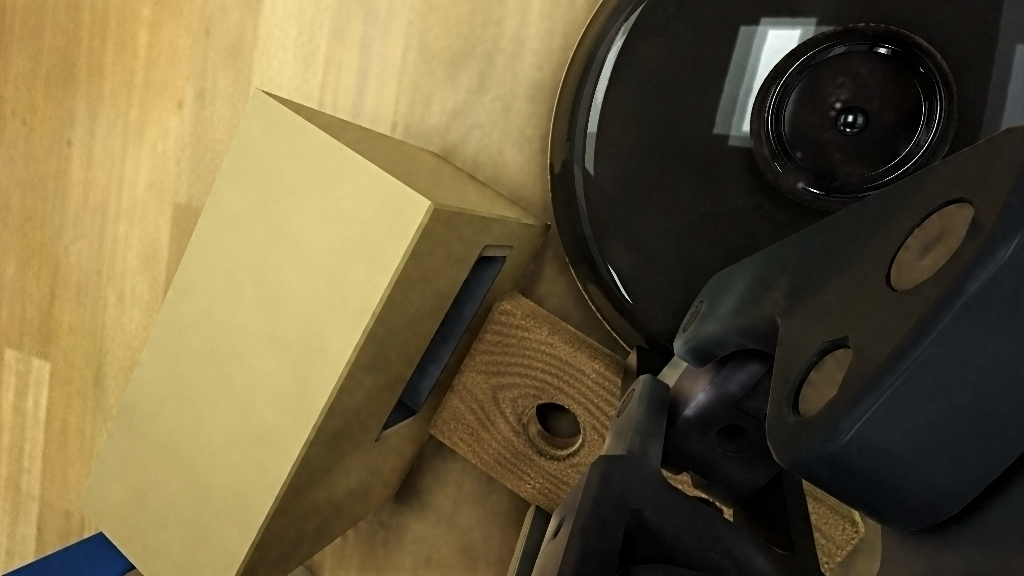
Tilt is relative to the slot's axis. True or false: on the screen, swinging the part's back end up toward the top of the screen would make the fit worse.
True
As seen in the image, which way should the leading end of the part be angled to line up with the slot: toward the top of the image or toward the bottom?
top
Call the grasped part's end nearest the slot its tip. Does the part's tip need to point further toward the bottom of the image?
No
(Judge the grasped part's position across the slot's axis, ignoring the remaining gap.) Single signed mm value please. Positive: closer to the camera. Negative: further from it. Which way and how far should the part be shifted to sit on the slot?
11.2
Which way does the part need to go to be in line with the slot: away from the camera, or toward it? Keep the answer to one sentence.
It needs to go toward the camera.
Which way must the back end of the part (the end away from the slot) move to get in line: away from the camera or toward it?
Toward it
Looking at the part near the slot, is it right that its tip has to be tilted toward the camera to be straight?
No
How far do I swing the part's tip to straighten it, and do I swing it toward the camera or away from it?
5°, away from the camera
